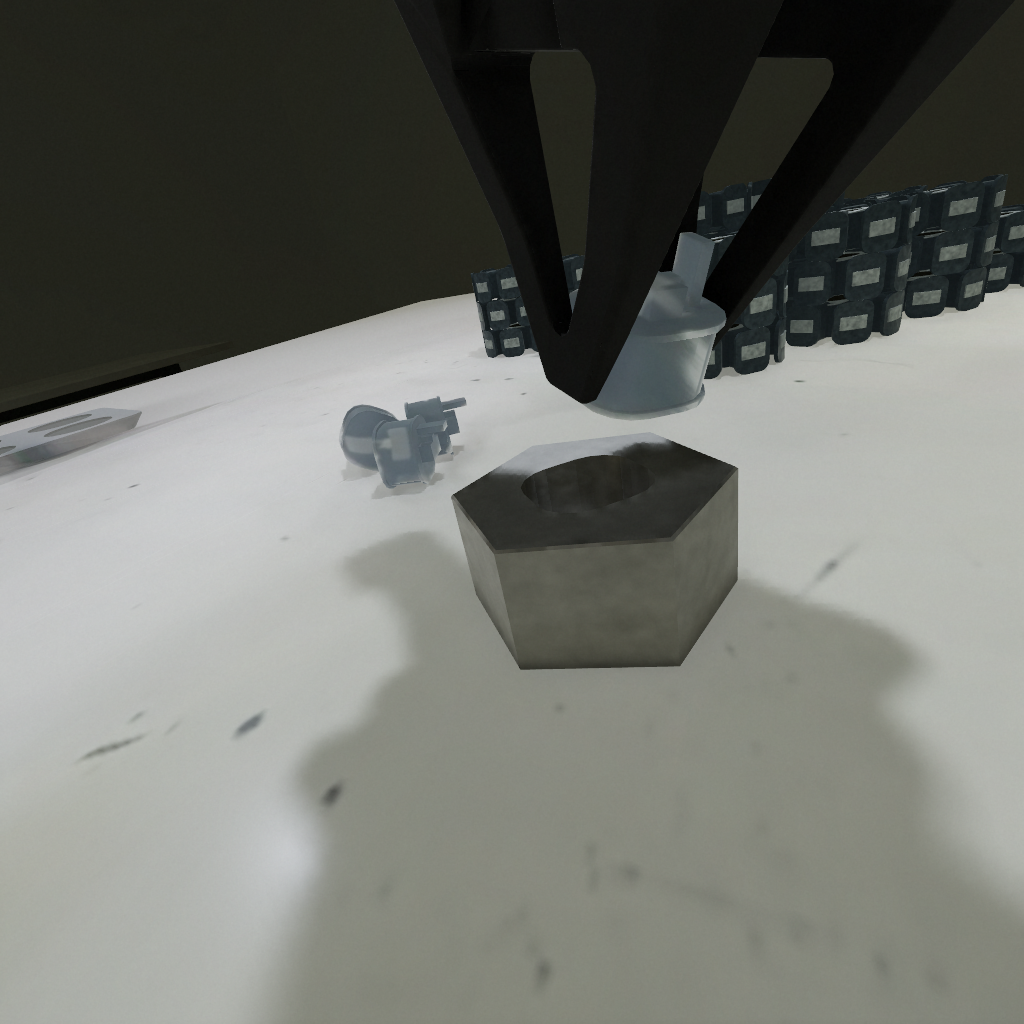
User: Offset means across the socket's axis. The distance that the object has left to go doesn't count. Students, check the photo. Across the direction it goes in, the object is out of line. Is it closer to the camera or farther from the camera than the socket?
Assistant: Closer
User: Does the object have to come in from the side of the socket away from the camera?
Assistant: No
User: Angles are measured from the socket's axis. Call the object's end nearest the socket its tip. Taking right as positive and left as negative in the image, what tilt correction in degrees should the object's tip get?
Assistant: 13°
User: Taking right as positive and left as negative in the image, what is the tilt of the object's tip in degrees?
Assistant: -13°
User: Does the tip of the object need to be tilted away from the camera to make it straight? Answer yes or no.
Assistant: no
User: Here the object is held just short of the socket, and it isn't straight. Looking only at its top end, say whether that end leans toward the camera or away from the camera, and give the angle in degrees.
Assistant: Toward the camera, 14°
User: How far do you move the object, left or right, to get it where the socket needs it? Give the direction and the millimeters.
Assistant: 14 mm left
